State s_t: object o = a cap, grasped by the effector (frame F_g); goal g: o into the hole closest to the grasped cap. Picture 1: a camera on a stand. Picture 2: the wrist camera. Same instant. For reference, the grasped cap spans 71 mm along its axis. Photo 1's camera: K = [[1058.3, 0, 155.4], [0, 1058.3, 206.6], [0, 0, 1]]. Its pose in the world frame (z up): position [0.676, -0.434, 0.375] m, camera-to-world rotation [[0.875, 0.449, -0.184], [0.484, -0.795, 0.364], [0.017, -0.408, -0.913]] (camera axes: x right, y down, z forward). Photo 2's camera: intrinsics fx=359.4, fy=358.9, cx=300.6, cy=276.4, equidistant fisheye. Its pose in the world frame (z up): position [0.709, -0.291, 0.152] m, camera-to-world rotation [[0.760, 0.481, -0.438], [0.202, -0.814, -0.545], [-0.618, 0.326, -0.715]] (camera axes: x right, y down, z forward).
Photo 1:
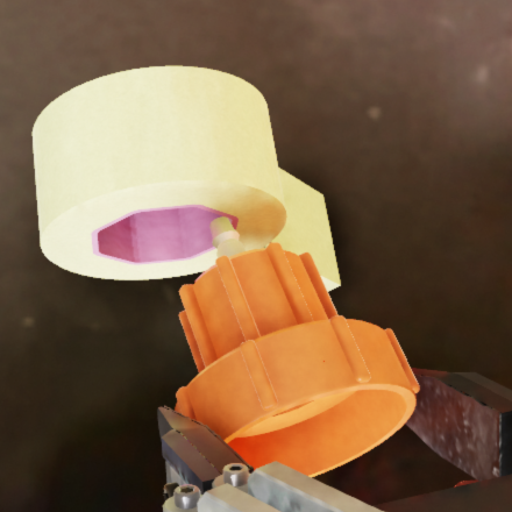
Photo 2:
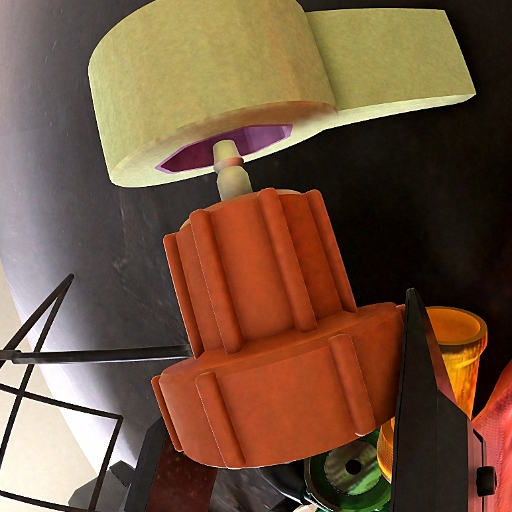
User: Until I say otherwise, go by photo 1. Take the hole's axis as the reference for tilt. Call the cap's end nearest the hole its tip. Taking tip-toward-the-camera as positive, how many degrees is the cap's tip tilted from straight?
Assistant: -9 degrees

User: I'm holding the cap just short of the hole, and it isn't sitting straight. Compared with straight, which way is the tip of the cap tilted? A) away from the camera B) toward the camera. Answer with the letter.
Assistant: A

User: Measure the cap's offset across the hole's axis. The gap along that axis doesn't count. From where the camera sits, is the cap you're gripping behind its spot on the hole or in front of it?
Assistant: In front

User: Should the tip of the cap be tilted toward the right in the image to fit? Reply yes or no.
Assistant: yes

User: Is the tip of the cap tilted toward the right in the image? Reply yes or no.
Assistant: no
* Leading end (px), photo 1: (219, 222)
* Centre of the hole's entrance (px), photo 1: (164, 236)
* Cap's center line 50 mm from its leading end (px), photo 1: (278, 371)
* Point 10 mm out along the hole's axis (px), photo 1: (168, 266)
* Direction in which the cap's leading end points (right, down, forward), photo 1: [-0.29, -0.79, 0.54]
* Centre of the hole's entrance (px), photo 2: (225, 149)
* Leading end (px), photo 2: (223, 145)
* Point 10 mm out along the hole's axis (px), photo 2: (233, 178)
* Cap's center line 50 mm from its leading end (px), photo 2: (275, 329)
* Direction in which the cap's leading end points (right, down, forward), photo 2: [-0.29, -0.96, 0.06]
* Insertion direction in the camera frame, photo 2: [-0.28, -0.94, -0.19]
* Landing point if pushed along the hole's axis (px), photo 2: (220, 135)
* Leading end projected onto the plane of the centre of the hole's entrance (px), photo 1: (217, 213)

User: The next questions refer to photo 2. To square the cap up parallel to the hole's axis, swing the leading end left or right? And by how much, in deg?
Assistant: Left, 1°
